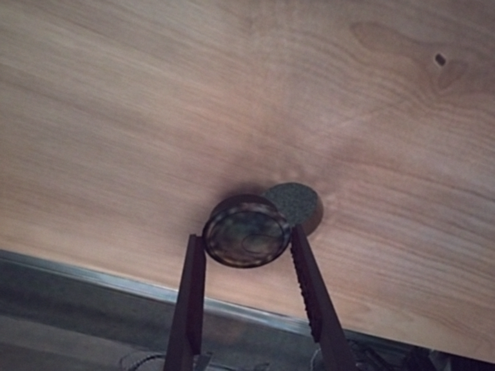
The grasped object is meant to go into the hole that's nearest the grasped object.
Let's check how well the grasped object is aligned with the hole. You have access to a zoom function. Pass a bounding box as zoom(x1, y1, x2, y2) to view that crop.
zoom(130, 100, 390, 360)
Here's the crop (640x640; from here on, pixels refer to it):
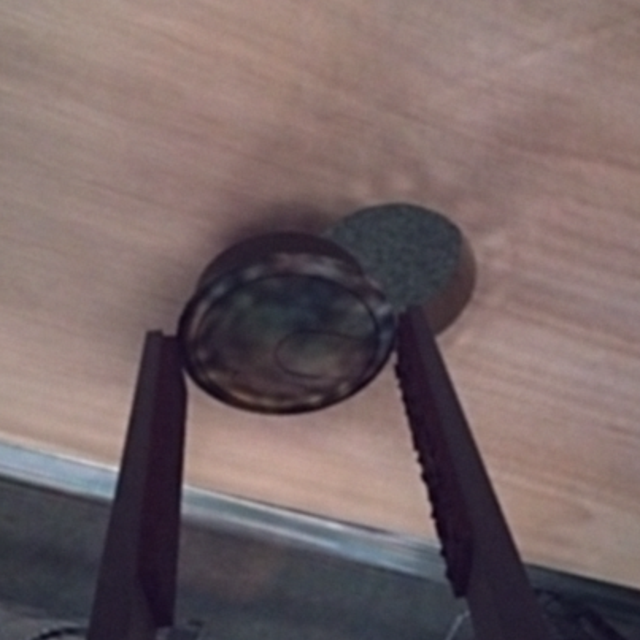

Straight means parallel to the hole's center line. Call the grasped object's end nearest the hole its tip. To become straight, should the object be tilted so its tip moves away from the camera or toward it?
It should be tilted so its tip moves away from the camera.

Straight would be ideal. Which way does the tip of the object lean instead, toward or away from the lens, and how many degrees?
Toward the lens, 6°

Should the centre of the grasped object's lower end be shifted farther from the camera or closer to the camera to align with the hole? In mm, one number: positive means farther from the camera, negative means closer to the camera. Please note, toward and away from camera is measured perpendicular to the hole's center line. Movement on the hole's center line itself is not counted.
+5.9

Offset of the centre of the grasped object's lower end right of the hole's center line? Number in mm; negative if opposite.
-26.3
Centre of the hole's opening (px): [388, 282]
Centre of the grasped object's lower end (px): [282, 302]
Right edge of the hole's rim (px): [477, 267]
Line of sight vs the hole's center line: 35°
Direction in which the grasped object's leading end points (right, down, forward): [-0.06, -0.56, 0.82]
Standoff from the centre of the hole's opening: 9.4 mm
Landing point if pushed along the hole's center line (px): [281, 281]
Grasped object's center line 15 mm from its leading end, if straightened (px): [284, 341]
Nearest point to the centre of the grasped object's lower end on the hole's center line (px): [394, 304]
